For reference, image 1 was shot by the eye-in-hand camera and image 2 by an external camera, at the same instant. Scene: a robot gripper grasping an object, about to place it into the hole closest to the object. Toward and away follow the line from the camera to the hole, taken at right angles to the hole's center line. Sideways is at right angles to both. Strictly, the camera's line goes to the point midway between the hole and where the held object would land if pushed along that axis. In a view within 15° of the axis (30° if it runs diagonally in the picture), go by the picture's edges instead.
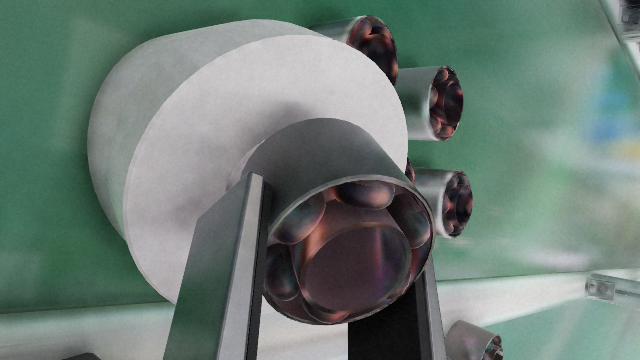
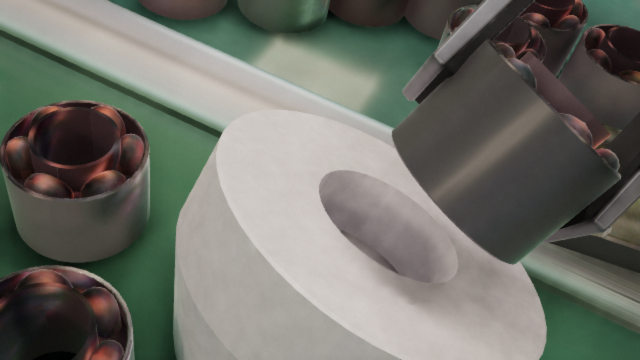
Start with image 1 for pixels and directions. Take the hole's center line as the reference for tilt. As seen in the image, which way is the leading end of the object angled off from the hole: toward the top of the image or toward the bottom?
top

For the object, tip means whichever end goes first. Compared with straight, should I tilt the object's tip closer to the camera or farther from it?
Closer to the camera.

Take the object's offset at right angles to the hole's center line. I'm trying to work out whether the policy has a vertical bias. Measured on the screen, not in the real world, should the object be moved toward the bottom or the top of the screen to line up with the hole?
Bottom

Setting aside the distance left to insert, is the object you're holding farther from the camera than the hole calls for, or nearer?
Nearer
